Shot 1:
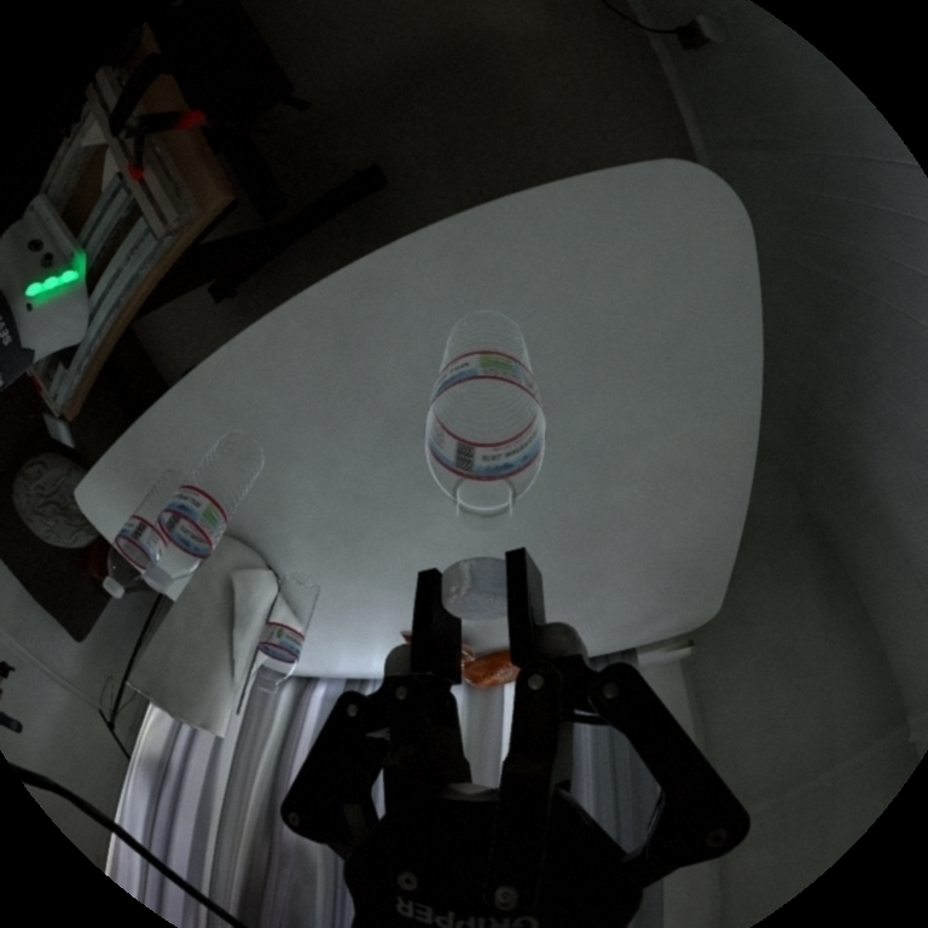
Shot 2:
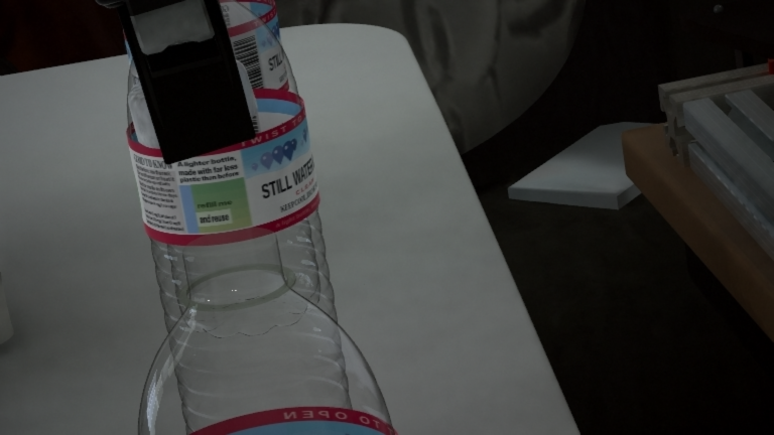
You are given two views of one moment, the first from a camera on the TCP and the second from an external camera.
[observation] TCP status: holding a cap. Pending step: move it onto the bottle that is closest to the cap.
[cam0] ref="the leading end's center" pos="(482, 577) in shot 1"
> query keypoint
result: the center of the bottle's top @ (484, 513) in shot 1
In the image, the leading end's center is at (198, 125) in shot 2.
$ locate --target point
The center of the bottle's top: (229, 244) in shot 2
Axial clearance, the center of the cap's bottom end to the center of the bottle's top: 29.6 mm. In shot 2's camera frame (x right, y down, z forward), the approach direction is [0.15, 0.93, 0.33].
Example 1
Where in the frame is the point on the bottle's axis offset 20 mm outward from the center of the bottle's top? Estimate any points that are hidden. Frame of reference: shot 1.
(483, 552)

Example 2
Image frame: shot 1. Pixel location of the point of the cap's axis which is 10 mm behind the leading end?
(482, 602)

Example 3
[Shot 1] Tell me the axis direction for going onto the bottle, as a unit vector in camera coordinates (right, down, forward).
[0.05, -0.62, 0.78]

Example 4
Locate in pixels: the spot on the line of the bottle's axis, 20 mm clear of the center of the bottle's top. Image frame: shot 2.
(214, 163)

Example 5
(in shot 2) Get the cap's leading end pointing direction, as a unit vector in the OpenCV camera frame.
[0.24, 0.91, 0.34]

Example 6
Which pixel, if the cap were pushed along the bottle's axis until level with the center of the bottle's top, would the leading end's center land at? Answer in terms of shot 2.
(220, 244)

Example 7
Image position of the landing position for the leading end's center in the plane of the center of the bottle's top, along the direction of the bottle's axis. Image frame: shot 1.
(483, 517)

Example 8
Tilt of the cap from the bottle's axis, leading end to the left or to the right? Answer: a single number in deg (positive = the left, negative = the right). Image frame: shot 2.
-6

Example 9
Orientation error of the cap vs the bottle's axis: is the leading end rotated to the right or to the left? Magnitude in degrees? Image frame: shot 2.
right, 6°

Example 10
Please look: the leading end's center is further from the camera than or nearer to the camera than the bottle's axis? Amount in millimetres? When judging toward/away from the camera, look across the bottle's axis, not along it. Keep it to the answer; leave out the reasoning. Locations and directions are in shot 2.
further, 1.1 mm

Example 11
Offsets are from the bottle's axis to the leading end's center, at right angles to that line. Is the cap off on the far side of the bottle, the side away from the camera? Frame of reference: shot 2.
Yes

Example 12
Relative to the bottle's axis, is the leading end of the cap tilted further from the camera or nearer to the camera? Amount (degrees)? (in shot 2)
0°
